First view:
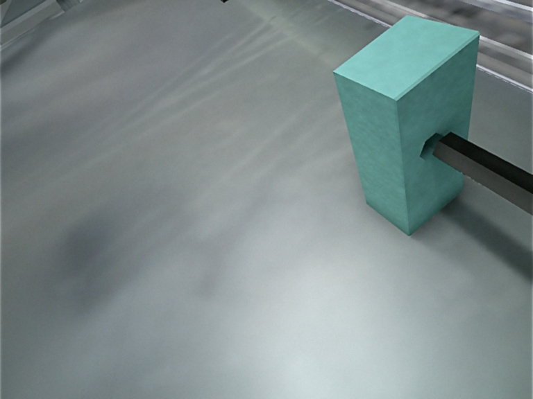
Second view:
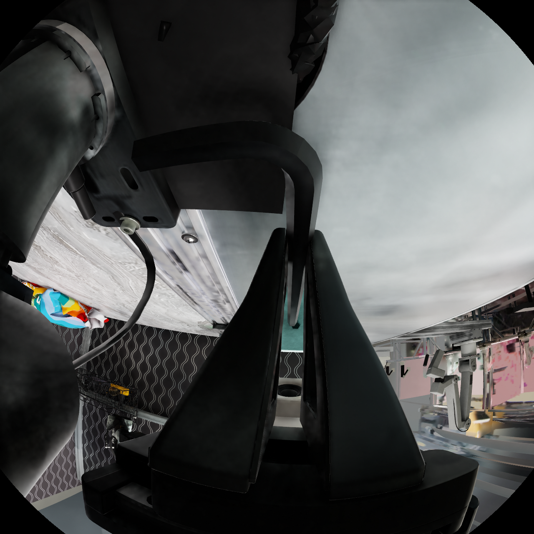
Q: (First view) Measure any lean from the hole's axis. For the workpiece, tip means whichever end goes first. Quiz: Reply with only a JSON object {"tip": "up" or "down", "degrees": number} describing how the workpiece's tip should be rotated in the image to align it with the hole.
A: {"tip": "down", "degrees": 2.4}
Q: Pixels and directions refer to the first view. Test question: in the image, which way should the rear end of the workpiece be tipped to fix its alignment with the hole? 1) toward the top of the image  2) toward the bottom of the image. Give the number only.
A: 1
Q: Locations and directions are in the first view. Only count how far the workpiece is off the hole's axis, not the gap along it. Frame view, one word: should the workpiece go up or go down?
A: down
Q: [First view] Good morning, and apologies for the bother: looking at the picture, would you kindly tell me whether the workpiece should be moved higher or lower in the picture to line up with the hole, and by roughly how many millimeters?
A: Lower, by 1.7 mm
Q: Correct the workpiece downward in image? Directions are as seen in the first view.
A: Yes
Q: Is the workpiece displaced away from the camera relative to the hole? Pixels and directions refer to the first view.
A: Yes
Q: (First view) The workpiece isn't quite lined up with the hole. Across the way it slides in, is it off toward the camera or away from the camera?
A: away
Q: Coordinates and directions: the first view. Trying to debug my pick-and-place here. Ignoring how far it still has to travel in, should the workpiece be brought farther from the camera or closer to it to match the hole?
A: Closer
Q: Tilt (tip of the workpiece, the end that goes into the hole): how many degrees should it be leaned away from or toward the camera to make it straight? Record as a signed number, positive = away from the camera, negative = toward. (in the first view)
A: -2.5°
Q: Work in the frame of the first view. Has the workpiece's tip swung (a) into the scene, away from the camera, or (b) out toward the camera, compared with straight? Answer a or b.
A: a
